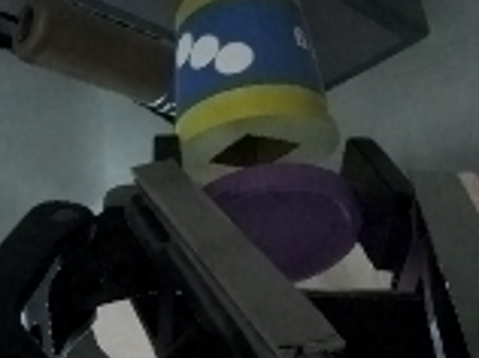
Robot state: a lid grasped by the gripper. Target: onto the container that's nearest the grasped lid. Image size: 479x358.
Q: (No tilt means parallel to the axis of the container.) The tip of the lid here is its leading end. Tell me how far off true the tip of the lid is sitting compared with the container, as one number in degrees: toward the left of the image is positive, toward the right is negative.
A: 3°
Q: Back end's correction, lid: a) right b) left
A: b
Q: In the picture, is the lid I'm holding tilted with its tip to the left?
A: Yes
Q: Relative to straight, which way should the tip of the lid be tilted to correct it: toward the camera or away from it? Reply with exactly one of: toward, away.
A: toward
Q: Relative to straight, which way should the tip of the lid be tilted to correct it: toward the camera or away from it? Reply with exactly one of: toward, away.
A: toward
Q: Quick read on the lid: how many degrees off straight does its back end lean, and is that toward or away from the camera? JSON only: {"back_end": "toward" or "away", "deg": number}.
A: {"back_end": "toward", "deg": 19}
